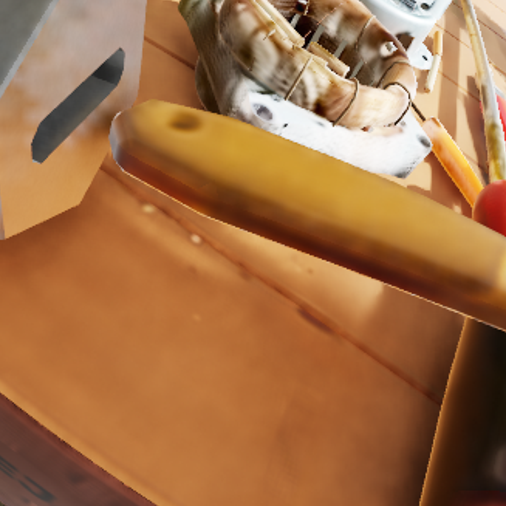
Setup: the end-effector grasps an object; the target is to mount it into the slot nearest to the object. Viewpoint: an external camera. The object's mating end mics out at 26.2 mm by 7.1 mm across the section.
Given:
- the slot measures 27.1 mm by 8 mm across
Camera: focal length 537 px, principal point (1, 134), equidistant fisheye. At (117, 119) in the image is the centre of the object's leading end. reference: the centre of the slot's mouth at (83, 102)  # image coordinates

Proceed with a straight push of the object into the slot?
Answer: No. Roll the object 13° counterclockwise, as seen from its rear end. Shift the object 17 mm closer to the camera. Then slide it straight in.
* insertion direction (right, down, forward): [-0.78, -0.37, 0.50]
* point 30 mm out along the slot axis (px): (265, 179)
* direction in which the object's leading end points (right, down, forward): [-0.79, -0.36, 0.49]
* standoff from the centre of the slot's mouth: 0 mm
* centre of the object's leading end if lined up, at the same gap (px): (84, 102)
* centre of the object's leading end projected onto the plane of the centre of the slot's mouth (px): (116, 118)
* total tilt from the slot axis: 1°
